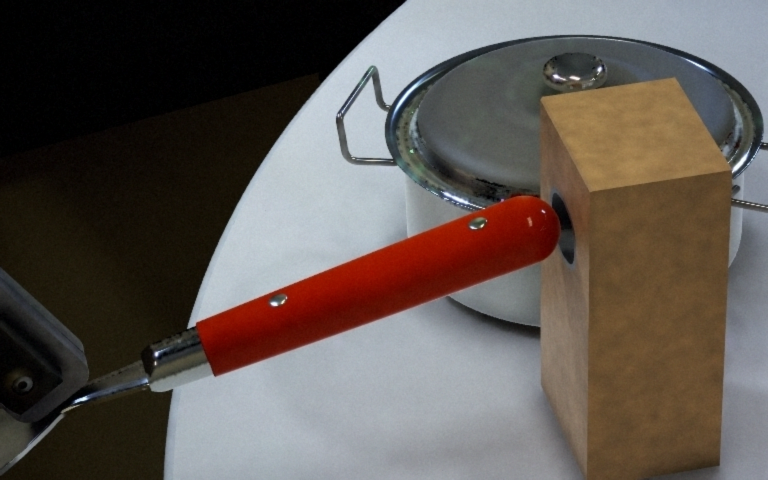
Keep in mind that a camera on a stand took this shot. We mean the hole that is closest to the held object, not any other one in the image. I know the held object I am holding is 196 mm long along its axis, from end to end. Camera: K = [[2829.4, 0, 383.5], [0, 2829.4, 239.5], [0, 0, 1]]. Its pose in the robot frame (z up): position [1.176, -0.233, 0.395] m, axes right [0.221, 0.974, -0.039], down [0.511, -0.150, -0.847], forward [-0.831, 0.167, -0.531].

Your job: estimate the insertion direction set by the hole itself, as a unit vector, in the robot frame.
[0.00, 1.00, 0.00]

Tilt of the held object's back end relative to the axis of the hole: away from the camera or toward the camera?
Away

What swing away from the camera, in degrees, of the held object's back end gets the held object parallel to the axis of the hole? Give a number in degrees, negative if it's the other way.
-7.9

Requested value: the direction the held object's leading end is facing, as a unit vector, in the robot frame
[0.00, 0.97, 0.25]

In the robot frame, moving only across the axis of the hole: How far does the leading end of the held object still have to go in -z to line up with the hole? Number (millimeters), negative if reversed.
3.7

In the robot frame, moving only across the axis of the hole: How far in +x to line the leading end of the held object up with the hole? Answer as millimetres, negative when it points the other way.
-0.8

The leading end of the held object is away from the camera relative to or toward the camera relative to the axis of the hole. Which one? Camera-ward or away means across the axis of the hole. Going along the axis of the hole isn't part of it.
Toward

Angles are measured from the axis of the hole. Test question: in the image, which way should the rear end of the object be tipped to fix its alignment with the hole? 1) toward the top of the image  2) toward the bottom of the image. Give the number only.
1

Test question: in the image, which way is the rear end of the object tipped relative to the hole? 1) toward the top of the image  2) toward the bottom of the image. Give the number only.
2
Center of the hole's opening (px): (562, 228)
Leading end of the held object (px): (558, 217)
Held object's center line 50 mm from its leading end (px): (357, 293)
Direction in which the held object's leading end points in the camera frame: [0.93, -0.35, 0.03]
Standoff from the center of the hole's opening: 1.4 mm
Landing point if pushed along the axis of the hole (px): (563, 216)
